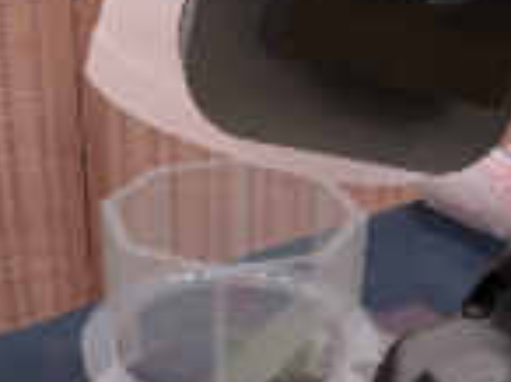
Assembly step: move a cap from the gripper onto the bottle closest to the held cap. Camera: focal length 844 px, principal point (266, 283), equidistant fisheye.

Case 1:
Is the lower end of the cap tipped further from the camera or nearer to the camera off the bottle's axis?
nearer
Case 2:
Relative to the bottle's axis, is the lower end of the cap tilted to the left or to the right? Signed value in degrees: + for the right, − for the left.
-14
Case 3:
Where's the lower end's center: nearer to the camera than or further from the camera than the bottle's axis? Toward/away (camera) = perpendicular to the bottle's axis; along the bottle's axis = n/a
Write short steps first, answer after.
Lower end at (263, 107), bottle at (232, 207)
Gap along the axis ≈ 11.6 mm
Pushed straight on, it lands at (259, 224)
Its miss has a component of 16.5 px nearer to the camera
Scale that way ≈ 4.46 px/mm
Offset = 16.5 / 4.46 = 3.7 mm
Final answer: nearer
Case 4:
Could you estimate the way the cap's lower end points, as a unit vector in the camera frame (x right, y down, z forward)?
[-0.28, 0.85, 0.44]
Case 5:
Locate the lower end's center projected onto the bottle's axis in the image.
(235, 94)
